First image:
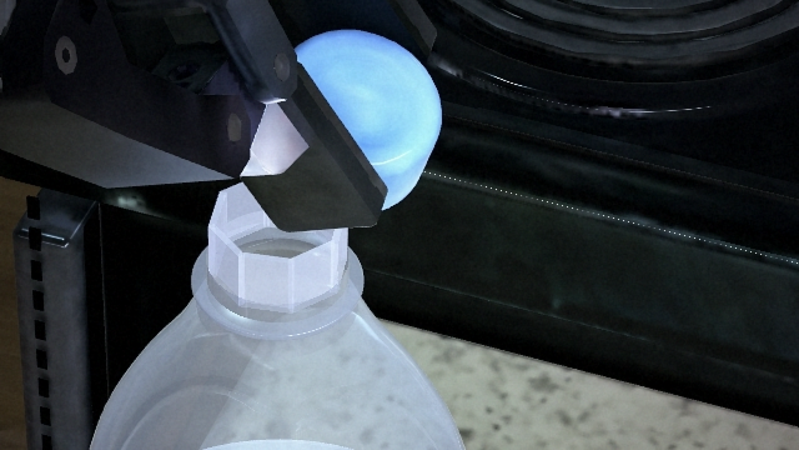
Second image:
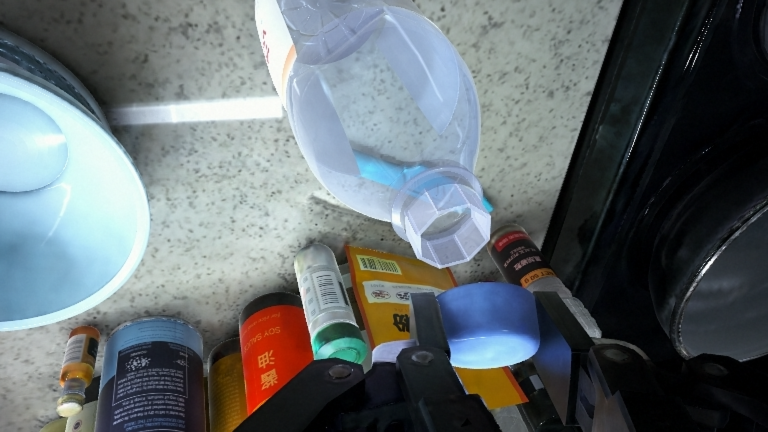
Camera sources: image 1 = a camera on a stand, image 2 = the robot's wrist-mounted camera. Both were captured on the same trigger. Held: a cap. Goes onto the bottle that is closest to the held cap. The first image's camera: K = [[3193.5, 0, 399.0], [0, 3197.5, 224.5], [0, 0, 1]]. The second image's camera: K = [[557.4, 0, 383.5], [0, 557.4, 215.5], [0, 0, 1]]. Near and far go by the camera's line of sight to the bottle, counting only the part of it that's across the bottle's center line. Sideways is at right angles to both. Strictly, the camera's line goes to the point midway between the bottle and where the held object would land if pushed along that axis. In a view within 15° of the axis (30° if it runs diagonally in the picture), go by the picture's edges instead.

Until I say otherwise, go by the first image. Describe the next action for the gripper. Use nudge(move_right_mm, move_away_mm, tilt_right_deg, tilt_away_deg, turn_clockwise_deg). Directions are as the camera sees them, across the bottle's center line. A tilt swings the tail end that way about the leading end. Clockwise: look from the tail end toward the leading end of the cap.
nudge(-11.6, 0.9, -14, 19, 0)
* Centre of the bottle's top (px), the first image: [278, 217]
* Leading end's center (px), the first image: [341, 140]
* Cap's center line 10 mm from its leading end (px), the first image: [354, 112]
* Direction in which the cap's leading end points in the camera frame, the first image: [-0.26, 0.49, 0.83]
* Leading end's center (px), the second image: [481, 304]
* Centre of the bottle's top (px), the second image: [454, 237]
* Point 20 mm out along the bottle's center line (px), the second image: [478, 280]
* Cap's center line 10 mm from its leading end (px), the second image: [485, 336]
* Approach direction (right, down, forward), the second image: [-0.27, -0.60, 0.75]
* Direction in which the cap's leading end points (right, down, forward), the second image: [-0.01, -0.84, 0.55]
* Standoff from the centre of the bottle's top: 19.6 mm
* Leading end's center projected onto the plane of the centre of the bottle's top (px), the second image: [457, 262]
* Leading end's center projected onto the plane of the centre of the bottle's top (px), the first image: [339, 220]

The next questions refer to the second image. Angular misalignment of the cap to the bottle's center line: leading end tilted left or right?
Right

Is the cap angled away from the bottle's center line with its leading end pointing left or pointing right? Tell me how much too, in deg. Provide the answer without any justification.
20° right
